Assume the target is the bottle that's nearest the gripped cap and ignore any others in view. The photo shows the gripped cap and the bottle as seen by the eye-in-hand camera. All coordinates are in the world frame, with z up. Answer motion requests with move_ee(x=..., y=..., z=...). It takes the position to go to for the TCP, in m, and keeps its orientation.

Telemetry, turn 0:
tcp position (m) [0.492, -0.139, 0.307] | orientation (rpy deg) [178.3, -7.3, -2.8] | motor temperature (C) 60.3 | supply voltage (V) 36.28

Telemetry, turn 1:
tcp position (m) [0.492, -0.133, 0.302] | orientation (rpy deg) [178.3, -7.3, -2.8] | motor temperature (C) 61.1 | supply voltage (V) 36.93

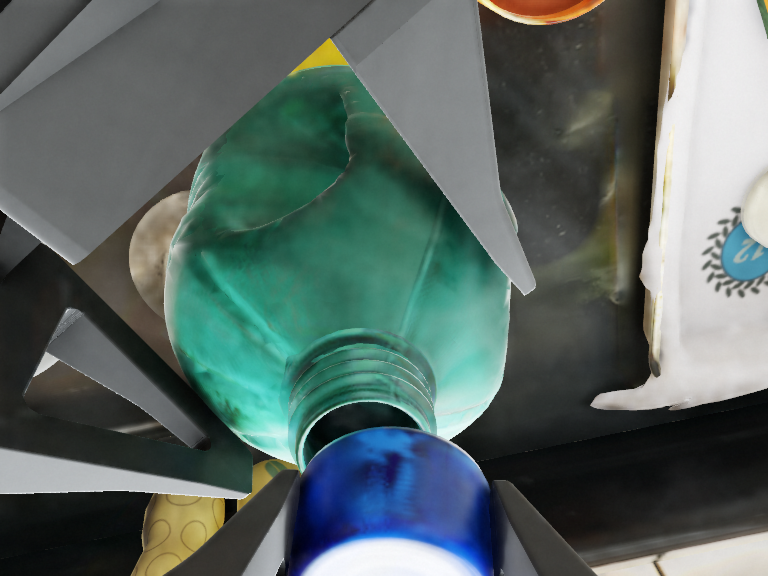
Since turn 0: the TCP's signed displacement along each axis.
[0.000, 0.006, -0.005]
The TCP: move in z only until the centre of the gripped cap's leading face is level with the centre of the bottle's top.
move_ee(x=0.492, y=-0.133, z=0.290)
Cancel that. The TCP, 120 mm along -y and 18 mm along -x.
move_ee(x=0.474, y=-0.253, z=0.302)
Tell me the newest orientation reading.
[178.3, -7.3, -2.8]
